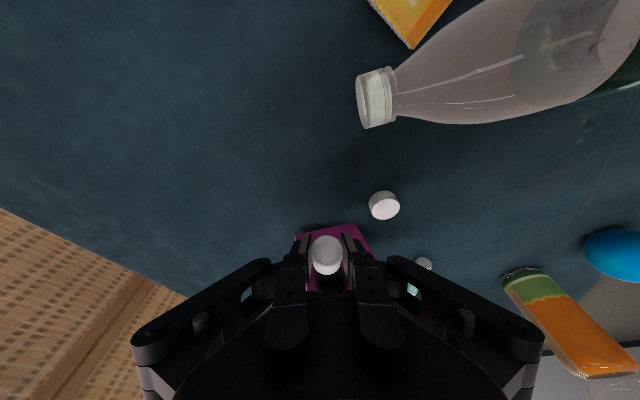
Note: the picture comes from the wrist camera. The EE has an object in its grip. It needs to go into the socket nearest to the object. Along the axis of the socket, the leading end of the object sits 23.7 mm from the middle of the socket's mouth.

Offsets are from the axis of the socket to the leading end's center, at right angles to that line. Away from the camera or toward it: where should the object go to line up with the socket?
Toward it
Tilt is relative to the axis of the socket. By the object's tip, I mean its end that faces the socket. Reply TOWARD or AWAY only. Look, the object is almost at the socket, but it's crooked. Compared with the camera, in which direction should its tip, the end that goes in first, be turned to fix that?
TOWARD
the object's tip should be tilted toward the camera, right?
yes
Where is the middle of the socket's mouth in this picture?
[331, 280]
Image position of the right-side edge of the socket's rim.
[345, 281]
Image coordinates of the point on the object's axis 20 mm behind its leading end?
[326, 252]
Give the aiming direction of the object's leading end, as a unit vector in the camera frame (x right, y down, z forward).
[0.02, 0.57, 0.82]
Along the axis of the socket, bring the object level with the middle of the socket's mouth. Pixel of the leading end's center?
[326, 274]
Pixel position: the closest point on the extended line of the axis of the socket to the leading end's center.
[332, 266]
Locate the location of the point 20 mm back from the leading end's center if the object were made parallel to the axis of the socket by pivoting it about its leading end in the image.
[326, 245]
